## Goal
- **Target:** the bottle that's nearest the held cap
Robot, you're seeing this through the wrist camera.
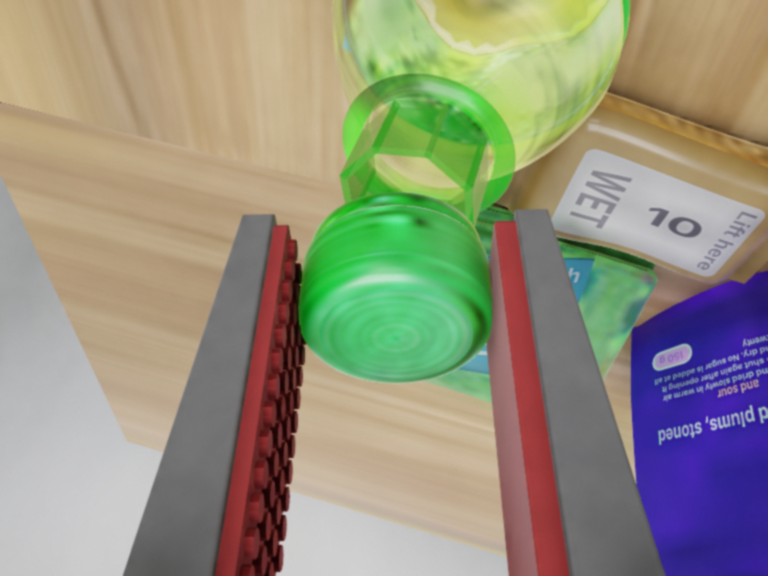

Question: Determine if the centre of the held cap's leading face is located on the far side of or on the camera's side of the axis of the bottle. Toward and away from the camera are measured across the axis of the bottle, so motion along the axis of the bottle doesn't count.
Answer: far side
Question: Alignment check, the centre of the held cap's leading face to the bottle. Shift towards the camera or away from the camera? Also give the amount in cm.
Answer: towards, 0.30 cm
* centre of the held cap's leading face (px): (395, 254)
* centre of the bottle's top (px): (406, 203)
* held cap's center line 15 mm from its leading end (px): (395, 326)
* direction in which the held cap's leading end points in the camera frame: [0.01, -0.76, 0.64]
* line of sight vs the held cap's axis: 47°
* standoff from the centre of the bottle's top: 0.90 cm
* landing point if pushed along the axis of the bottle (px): (409, 218)
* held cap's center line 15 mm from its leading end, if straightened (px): (369, 323)
